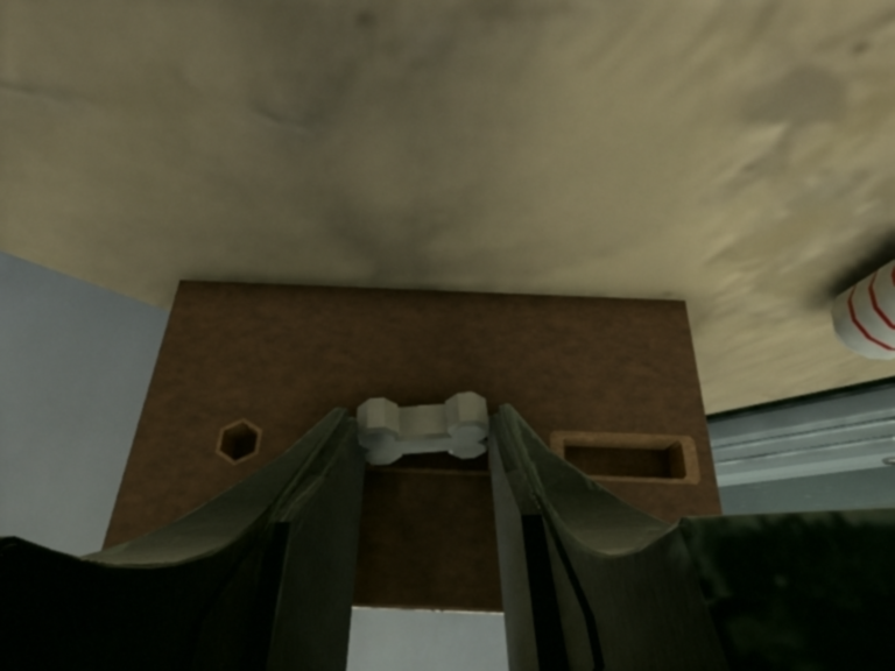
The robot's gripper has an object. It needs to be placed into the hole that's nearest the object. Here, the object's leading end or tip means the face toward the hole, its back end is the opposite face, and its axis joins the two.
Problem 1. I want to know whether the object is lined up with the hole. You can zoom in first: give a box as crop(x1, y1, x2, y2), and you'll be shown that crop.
crop(300, 330, 530, 560)
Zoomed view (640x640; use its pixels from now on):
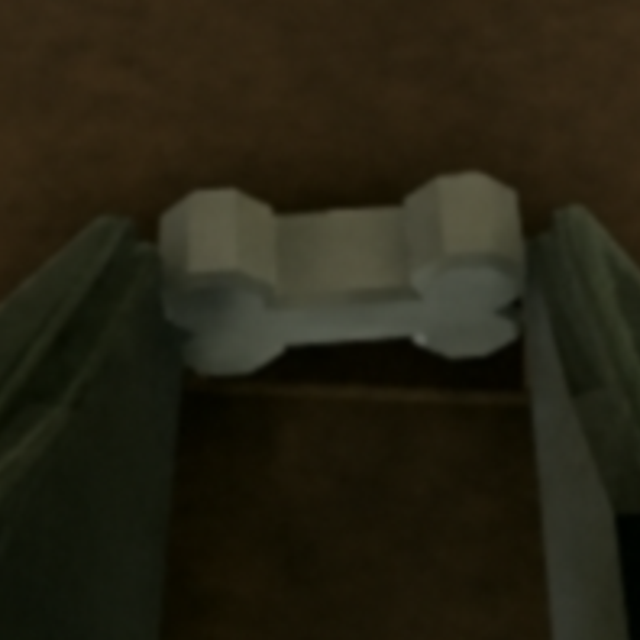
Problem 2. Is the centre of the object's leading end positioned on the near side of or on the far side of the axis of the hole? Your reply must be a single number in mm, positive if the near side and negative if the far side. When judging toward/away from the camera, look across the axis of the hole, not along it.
0.6
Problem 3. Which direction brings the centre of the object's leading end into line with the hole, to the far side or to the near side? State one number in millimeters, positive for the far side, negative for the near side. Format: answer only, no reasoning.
0.6
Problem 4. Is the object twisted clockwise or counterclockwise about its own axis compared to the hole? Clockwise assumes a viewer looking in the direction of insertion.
counterclockwise
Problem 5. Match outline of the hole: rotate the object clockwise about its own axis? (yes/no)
yes
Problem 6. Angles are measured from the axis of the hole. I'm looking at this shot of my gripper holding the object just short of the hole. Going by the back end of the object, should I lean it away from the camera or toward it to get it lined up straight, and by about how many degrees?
Toward the camera, 15°
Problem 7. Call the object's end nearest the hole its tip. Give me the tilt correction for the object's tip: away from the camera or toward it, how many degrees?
Away from the camera, 15°
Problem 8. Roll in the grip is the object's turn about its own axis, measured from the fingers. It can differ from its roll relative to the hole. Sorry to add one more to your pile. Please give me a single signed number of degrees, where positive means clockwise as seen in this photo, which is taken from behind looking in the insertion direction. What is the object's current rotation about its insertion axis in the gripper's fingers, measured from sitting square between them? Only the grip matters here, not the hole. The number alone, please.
-2
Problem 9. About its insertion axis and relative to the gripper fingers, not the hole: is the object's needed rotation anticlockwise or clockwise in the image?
clockwise
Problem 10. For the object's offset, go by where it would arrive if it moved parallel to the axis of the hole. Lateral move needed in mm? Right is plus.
1.7 mm
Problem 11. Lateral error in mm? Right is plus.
-1.7 mm
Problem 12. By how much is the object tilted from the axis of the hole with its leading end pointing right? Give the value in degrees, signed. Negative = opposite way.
1
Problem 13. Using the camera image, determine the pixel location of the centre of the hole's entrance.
(366, 331)
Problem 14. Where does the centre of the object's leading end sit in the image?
(347, 323)
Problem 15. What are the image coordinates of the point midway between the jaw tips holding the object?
(338, 210)
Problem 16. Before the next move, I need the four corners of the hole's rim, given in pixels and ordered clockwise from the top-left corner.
(204, 270), (533, 284), (533, 393), (193, 379)
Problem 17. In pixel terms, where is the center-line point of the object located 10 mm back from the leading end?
(342, 266)
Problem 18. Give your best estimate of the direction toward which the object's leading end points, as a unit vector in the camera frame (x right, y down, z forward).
[0.02, 0.66, 0.75]
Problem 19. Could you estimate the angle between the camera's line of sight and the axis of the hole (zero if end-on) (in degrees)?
15
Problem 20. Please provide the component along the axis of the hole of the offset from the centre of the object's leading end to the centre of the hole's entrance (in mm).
5.2
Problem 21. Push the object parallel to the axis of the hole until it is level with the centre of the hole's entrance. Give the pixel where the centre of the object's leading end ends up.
(348, 337)
